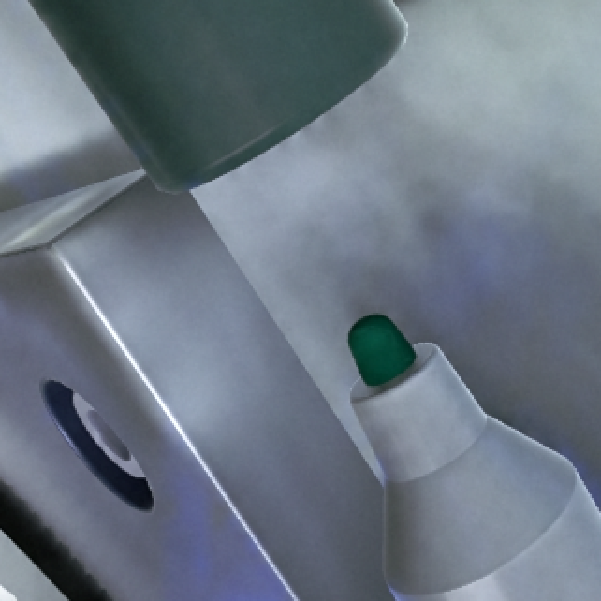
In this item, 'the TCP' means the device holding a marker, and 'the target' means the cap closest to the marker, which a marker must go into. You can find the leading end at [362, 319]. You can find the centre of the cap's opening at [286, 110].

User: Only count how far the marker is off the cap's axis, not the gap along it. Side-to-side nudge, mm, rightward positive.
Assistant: 3 mm
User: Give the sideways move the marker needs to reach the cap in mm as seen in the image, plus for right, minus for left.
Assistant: +3 mm
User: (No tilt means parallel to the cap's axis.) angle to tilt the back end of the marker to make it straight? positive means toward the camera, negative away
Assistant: -5°
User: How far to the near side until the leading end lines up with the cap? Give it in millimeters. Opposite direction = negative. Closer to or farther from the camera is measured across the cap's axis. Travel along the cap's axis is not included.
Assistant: 10
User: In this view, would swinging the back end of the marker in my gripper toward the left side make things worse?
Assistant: Yes
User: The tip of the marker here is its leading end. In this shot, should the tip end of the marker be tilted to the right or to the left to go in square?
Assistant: It should be tilted to the left.
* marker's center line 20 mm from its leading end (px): [505, 568]
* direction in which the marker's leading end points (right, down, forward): [-0.49, -0.87, -0.07]
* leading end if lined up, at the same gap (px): [433, 334]
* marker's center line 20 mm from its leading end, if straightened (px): [514, 547]
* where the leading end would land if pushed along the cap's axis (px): [230, 122]
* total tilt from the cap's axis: 6 degrees
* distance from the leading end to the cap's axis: 10 mm
